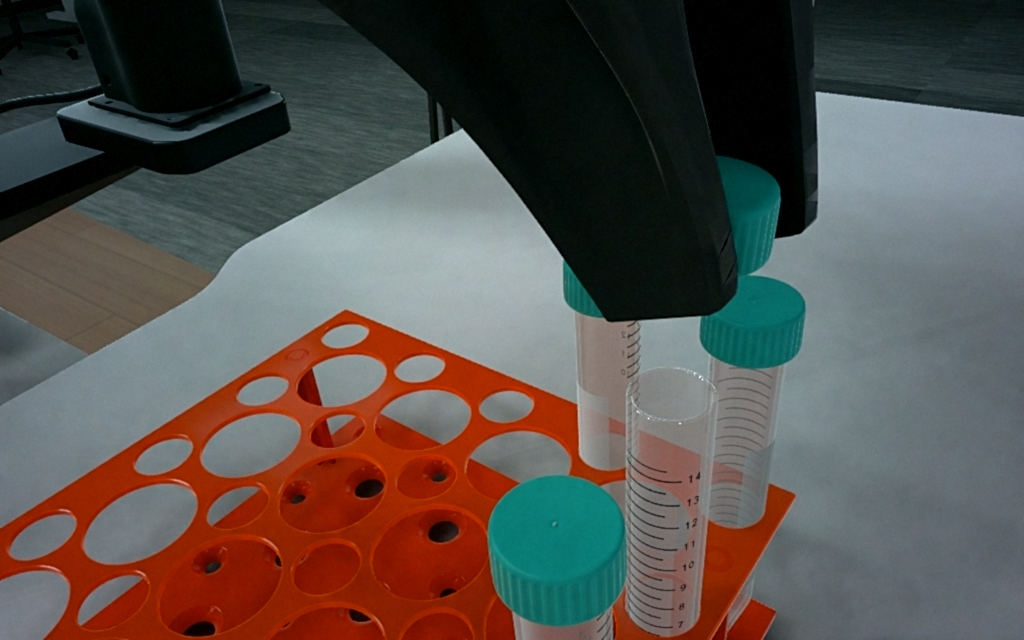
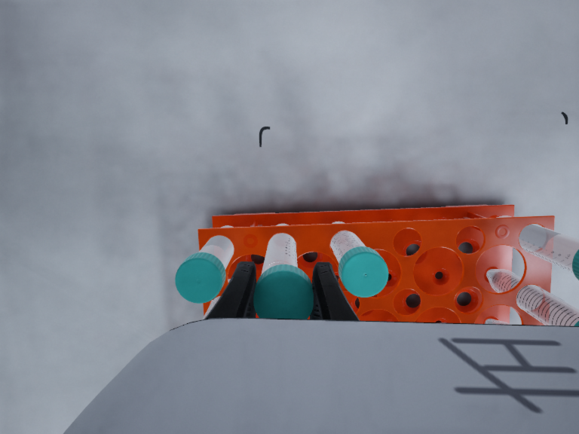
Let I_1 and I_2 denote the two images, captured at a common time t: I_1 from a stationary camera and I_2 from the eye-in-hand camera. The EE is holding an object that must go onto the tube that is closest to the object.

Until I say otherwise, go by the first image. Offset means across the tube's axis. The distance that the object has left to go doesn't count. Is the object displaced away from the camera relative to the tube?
No
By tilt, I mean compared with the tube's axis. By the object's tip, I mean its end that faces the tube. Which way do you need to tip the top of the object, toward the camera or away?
away
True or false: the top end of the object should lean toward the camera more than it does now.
False
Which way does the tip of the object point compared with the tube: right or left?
Left
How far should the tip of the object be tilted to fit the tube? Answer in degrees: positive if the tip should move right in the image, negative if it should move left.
+3°
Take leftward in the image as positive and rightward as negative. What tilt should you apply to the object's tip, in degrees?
-3°
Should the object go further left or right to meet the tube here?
left
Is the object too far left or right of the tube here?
right
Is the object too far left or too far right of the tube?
right
